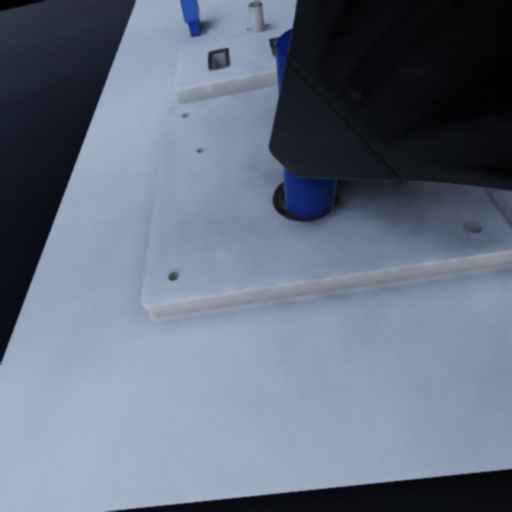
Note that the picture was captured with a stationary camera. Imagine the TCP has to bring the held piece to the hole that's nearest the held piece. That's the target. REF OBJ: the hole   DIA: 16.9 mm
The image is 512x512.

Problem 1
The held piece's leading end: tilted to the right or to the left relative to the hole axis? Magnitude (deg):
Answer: Left, 2.1°
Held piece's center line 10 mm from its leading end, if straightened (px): (309, 179)
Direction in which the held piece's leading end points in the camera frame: [0.12, 0.56, 0.82]
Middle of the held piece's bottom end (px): (309, 202)
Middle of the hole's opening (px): (304, 197)
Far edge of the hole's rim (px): (304, 179)
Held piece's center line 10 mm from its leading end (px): (310, 180)
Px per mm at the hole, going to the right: 3.0
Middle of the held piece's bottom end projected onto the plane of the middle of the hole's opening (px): (309, 205)
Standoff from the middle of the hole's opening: 1.4 mm
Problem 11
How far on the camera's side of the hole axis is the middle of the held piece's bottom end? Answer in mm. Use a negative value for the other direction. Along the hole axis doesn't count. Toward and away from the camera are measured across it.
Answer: 4.0
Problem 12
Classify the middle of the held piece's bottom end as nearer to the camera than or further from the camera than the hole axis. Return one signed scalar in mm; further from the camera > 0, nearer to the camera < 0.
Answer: -4.0
